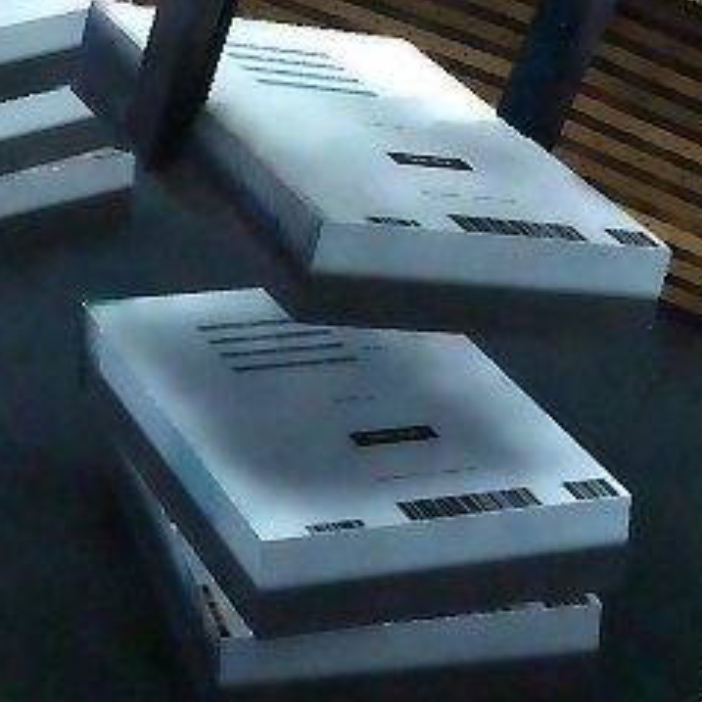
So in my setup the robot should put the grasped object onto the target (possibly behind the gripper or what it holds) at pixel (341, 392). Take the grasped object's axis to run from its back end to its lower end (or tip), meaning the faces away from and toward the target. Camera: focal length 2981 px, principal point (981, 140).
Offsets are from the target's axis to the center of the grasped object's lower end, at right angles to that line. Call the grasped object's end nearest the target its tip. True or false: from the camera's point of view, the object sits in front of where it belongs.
False

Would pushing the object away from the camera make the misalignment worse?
Yes

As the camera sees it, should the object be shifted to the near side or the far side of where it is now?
the near side

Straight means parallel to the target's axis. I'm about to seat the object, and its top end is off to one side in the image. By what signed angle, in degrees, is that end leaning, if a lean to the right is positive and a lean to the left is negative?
11°

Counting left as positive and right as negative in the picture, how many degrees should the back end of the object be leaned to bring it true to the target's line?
11°
